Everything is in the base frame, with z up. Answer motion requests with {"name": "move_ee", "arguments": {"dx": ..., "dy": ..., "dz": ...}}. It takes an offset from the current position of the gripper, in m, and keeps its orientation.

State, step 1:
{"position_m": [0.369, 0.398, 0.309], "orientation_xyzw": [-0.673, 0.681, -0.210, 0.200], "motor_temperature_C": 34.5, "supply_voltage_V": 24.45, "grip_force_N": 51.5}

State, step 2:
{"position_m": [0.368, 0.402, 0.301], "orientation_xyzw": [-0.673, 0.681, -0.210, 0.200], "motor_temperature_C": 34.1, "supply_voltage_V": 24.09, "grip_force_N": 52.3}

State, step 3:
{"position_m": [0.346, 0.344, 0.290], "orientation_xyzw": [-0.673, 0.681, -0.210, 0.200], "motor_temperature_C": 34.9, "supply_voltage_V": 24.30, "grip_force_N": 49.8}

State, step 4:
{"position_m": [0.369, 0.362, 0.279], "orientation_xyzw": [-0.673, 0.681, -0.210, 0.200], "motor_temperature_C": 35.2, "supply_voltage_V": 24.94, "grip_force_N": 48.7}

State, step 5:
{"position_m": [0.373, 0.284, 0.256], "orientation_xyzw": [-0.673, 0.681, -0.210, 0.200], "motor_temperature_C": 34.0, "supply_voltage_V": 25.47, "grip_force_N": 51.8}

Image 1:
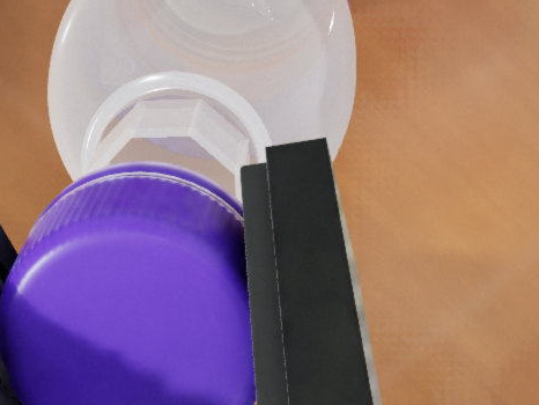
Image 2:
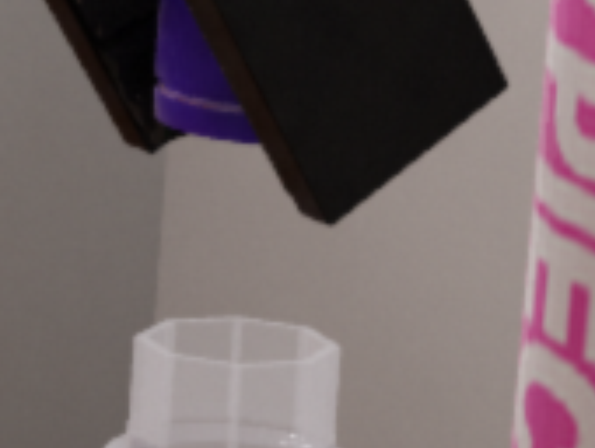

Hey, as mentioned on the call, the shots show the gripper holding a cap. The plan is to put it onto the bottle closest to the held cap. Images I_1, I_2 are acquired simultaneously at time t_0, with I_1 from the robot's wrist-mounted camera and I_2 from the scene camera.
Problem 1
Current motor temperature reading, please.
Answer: 34.0 C

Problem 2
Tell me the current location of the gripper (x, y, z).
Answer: [0.373, 0.284, 0.256]

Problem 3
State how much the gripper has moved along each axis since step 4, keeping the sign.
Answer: [0.004, -0.078, -0.023]
